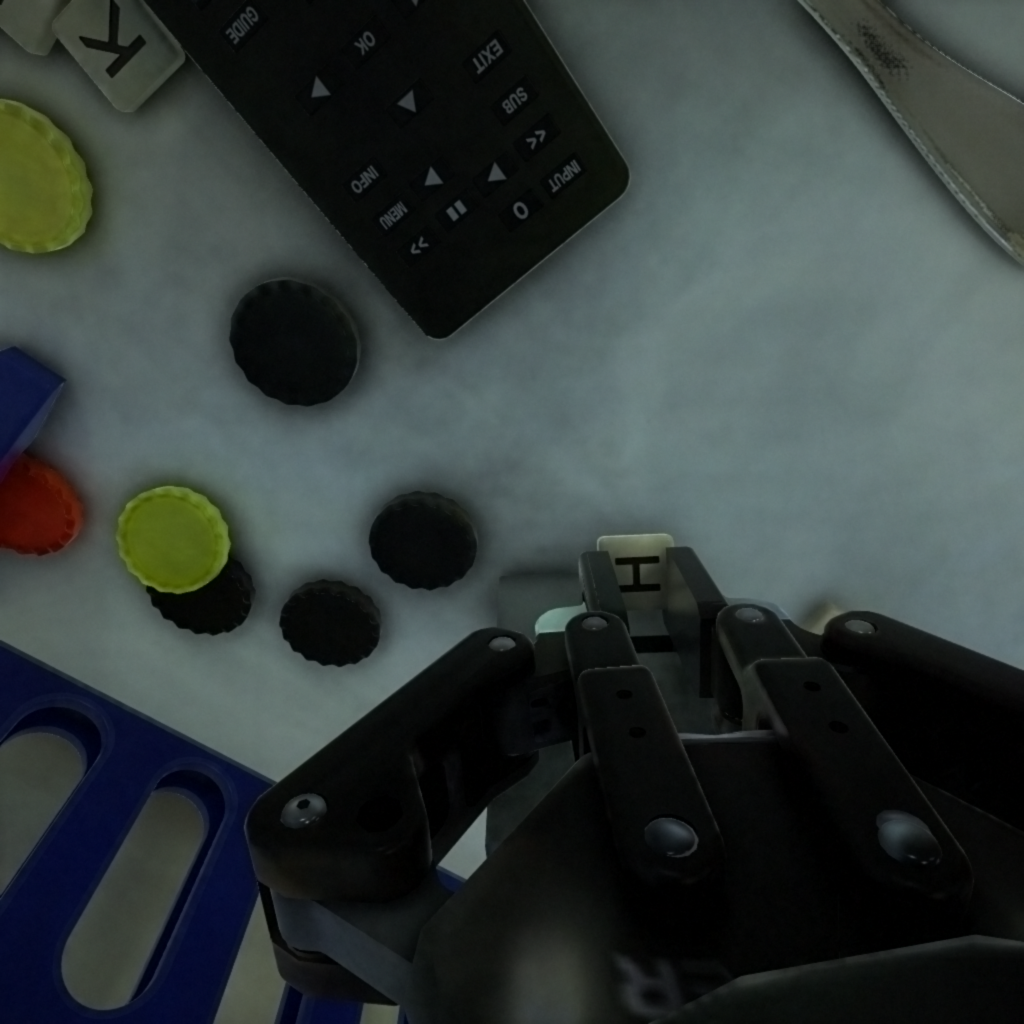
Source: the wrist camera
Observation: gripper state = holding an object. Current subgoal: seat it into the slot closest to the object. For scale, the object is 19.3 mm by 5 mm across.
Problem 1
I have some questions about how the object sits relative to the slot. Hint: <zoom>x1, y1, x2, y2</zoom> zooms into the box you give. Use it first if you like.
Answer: <zoom>560, 490, 730, 660</zoom>
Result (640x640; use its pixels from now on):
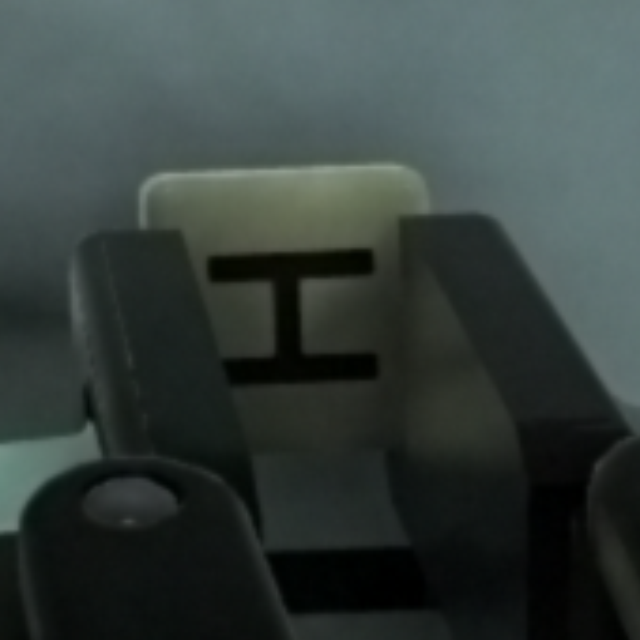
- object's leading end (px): (291, 449)
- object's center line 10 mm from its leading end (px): (286, 305)
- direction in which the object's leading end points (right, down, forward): [0.04, 1.00, 0.04]
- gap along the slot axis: 12 mm
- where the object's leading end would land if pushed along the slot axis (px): (285, 583)
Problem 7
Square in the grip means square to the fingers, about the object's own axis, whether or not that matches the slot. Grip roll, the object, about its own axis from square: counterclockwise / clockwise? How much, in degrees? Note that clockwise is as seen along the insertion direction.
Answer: counterclockwise, 0.8°
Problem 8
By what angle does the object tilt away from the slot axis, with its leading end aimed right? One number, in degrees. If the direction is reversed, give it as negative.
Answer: 4.2
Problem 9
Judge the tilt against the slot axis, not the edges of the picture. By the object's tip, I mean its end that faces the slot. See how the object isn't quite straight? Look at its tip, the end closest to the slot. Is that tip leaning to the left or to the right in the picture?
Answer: Right
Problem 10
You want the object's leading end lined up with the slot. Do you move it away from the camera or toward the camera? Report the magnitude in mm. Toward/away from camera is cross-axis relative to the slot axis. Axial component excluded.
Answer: 0 mm
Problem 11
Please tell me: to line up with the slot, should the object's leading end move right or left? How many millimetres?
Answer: 0 mm
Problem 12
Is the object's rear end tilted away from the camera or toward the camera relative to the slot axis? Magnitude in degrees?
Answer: away, 26.3°
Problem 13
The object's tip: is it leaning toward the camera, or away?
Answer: toward
